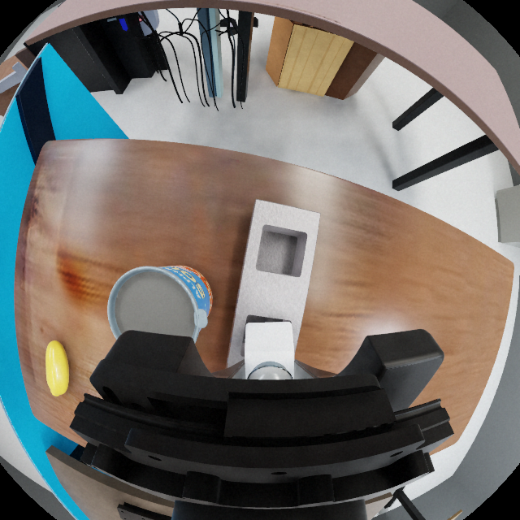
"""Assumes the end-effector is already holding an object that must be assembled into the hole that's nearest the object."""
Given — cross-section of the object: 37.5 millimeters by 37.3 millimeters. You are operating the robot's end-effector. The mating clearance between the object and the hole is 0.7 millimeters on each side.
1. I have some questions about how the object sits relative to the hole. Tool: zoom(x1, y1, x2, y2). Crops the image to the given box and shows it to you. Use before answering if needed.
zoom(200, 280, 320, 400)
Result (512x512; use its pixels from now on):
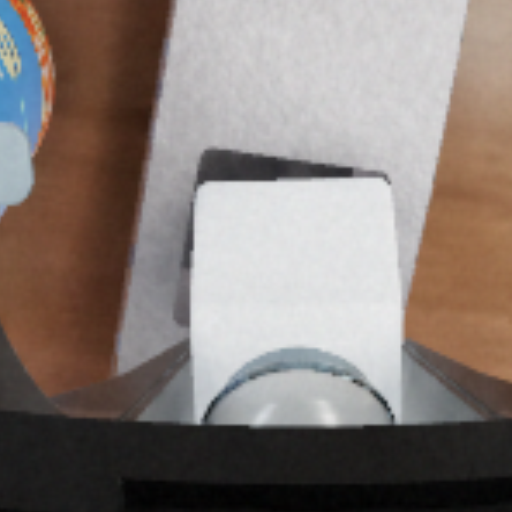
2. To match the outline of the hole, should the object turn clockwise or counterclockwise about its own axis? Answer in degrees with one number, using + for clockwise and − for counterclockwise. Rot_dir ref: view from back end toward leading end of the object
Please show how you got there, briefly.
Across its leading end, its midline runs from [201, 267] to [388, 263]
Matched to the hole, that would run from [202, 250] to [386, 280]
So it's rolled about 12° counterclockwise
=> 12
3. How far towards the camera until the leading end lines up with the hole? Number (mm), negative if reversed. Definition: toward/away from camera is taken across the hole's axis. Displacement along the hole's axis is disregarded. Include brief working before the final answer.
Leading end at [295, 266], hole at [281, 251]
Gap along the axis ≈ 3.5 mm
Pushed straight in, it lands at [292, 260]
Its miss has a component of 12.4 px away from the camera
Scale that way ≈ 4.58 px/mm
Offset = 12.4 / 4.58 = 2.7 mm
=> 2.7
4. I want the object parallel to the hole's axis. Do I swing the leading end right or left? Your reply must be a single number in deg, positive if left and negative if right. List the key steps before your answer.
Leading end at [295, 266]
50 mm back along its center line: [297, 391]
If it were straight, that would be at [338, 380]
The difference has a component of 42.0 px left
At about 6.68 px/mm, that's 42.0 / 6.68 = 6.3 mm
Its back end leans asin(6.3 / 50) = 7° that way, so its leading end points right
=> 7
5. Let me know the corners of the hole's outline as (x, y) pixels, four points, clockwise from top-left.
[201, 145], [393, 173], [355, 346], [170, 324]
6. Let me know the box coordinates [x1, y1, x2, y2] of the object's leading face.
[197, 175, 389, 349]
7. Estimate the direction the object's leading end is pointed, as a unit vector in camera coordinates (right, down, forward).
[0.03, -0.03, 1.00]
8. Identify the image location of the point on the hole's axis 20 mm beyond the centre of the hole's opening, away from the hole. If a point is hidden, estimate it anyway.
[294, 287]
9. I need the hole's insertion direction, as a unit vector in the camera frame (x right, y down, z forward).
[-0.09, 0.00, 1.00]
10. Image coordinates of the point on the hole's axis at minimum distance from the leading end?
[283, 257]
